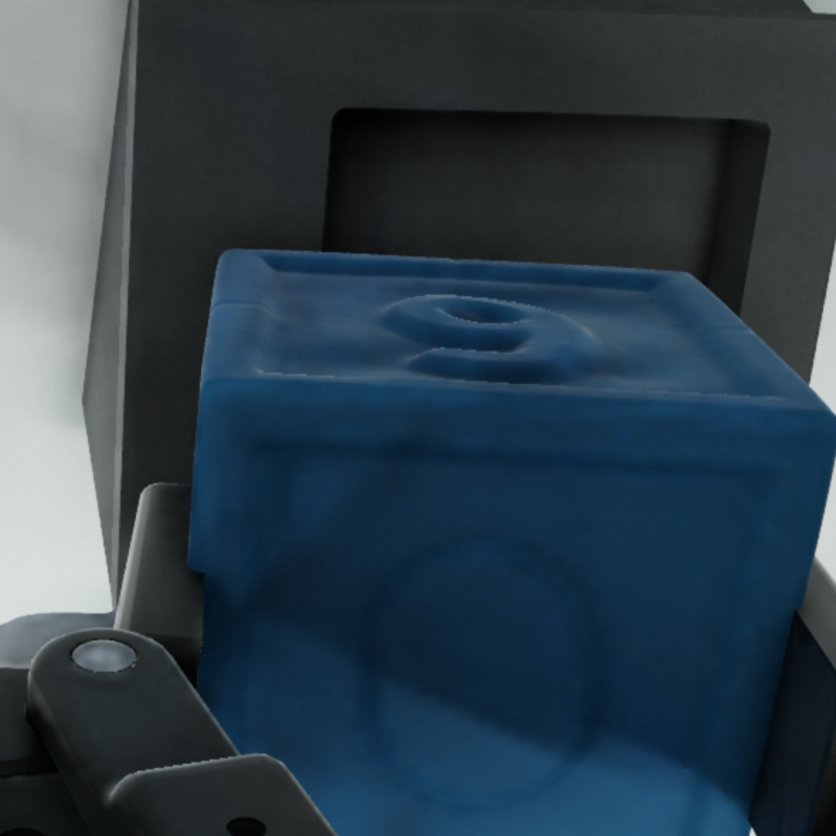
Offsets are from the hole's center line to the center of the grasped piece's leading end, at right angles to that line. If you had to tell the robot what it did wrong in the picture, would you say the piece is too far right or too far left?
I'd say it's too far left.
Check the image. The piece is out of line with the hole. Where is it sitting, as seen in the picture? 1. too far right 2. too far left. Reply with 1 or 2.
2
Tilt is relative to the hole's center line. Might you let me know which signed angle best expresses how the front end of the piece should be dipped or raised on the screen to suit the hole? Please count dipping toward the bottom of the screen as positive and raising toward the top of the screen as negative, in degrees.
+3°
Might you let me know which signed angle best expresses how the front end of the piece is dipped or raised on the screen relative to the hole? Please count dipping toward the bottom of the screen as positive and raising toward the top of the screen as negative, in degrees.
-3°
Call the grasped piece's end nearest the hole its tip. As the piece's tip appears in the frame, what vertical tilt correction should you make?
Tip tilted down
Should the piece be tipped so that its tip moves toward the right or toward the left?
Its tip should move toward the left.
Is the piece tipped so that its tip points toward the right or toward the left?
Its tip points toward the right.
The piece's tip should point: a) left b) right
a
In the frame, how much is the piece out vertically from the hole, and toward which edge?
13.6 mm, toward the bottom edge
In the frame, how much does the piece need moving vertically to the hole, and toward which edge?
13.6 mm, toward the top edge
